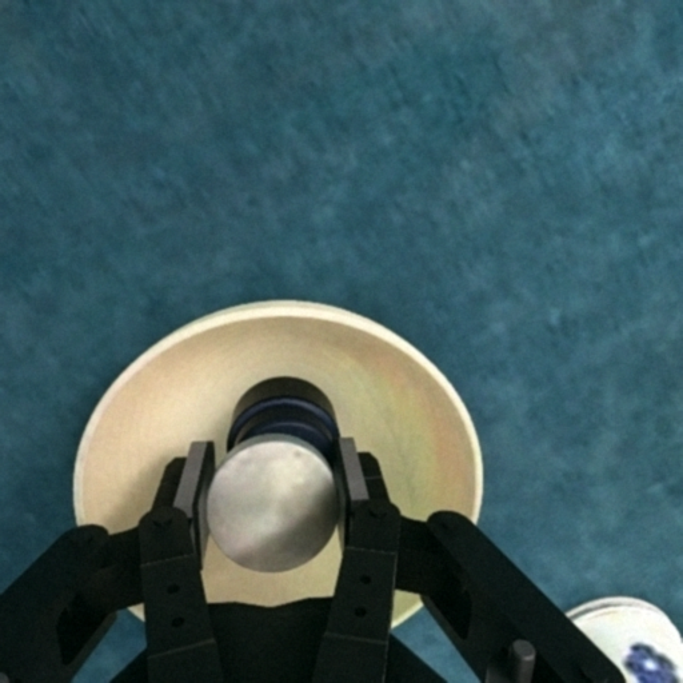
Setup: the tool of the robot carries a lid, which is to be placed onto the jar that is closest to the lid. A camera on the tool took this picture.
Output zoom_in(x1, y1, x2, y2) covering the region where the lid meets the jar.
zoom_in(170, 360, 380, 570)
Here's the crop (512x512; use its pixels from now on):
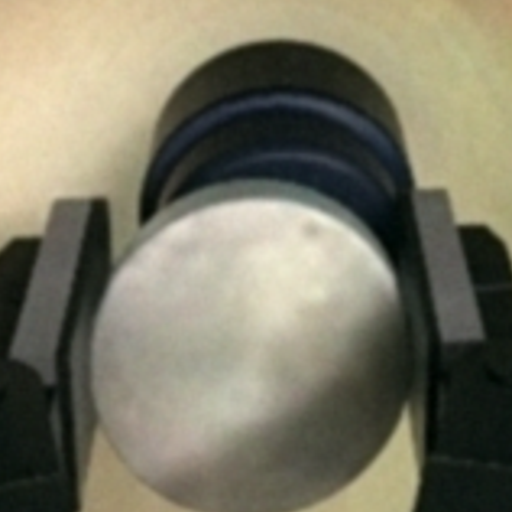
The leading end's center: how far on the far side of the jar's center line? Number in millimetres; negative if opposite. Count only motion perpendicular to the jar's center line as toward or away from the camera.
+5
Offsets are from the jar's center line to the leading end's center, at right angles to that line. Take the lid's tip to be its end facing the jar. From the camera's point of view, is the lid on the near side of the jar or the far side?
The far side.
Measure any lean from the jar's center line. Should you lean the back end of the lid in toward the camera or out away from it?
away
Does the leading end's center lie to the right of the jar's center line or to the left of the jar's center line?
left
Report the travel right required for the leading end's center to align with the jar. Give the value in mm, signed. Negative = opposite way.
+3
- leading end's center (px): (253, 329)
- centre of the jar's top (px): (279, 262)
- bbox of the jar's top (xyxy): [153, 149, 405, 369]
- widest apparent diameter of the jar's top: 251 px
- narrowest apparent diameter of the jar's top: 219 px
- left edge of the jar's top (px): (151, 264)
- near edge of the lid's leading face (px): (255, 177)
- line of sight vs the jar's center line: 31°
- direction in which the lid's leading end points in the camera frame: [-0.10, -0.05, 0.99]
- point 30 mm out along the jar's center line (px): (280, 399)
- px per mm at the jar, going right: 7.4
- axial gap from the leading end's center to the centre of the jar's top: 7 mm
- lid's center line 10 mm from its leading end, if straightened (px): (252, 375)
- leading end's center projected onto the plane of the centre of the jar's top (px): (254, 298)
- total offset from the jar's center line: 6 mm
